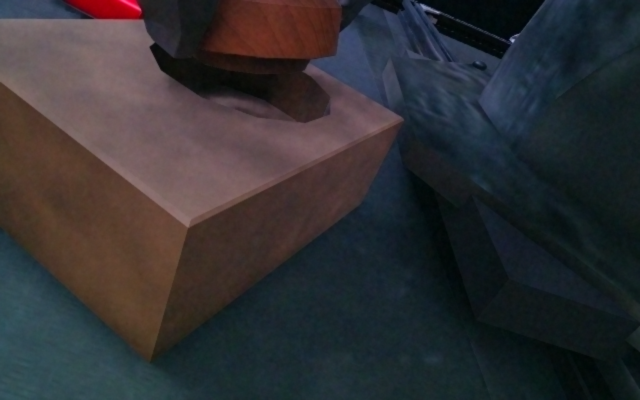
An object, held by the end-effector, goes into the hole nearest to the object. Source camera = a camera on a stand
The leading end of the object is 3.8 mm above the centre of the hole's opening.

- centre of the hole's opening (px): (246, 74)
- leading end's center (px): (251, 62)
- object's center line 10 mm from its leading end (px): (253, 21)
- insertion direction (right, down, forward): [-0.36, 0.78, 0.51]
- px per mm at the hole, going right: 3.9
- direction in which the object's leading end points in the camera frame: [-0.12, 0.89, 0.44]
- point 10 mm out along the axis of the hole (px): (257, 38)
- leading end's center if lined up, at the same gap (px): (250, 60)
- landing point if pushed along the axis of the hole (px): (247, 75)
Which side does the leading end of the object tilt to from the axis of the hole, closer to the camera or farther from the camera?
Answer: closer
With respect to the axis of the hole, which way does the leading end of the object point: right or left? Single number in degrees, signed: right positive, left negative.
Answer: 14
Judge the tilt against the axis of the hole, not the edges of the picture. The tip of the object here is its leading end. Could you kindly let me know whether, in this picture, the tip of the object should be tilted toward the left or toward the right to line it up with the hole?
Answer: The tip should be tilted toward the left.
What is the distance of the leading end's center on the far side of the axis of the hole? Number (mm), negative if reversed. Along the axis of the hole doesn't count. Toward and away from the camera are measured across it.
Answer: -0.9
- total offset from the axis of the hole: 0.9 mm
